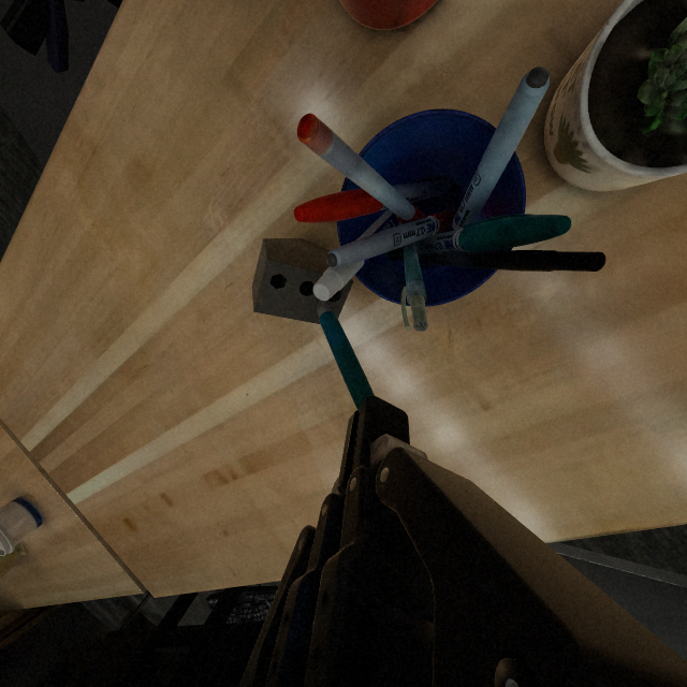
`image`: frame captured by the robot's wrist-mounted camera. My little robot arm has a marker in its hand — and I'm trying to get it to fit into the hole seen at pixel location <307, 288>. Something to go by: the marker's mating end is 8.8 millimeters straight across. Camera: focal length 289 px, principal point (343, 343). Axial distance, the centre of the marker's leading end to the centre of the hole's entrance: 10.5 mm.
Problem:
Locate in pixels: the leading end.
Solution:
(319, 301)

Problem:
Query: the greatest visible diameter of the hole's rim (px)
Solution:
16 px

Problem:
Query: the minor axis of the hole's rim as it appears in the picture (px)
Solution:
15 px

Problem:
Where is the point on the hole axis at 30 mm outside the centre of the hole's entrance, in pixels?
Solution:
(317, 312)

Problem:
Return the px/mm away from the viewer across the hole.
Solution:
1.4

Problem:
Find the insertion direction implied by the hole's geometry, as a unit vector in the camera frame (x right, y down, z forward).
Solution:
[-0.28, -0.59, 0.76]

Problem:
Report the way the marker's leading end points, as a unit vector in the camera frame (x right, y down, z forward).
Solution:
[-0.35, -0.74, 0.58]

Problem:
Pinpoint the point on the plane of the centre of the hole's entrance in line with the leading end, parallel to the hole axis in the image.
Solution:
(316, 293)

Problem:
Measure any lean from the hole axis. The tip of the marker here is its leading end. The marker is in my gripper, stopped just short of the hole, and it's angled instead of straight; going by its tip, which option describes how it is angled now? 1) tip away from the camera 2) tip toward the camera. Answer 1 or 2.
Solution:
2

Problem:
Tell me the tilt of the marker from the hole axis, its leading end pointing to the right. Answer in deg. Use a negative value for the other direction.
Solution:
-1

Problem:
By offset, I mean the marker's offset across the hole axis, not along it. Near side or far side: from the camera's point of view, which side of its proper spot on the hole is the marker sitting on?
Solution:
Far side

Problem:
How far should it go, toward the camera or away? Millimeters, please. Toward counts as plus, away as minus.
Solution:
+6 mm
